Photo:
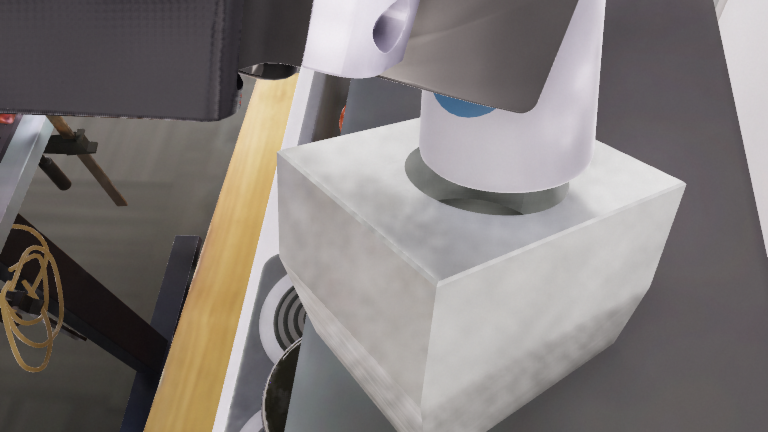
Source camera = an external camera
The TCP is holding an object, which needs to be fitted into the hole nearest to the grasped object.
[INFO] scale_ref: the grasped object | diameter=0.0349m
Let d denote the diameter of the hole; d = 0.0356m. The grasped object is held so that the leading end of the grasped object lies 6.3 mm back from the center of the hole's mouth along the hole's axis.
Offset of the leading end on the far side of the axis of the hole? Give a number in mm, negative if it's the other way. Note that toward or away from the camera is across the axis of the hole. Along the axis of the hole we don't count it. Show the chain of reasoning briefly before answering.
Leading end at [503, 157], hole at [486, 172]
Gap along the axis ≈ 6.3 mm
Pushed straight in, it lands at [499, 183]
Its miss has a component of 9.4 px closer to the camera
Scale that way ≈ 2.15 px/mm
Offset = 9.4 / 2.15 = 4.4 mm
=> -4.4

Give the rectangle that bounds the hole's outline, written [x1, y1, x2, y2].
[404, 137, 568, 215]

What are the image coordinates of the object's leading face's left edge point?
[422, 152]

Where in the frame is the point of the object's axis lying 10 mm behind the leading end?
[506, 111]

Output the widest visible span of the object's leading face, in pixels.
168

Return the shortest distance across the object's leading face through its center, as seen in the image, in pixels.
72

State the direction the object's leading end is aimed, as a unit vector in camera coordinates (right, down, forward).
[0.04, 0.86, 0.51]

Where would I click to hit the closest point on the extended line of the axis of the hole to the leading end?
[490, 146]

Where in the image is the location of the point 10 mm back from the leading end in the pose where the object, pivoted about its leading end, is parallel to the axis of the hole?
[512, 111]
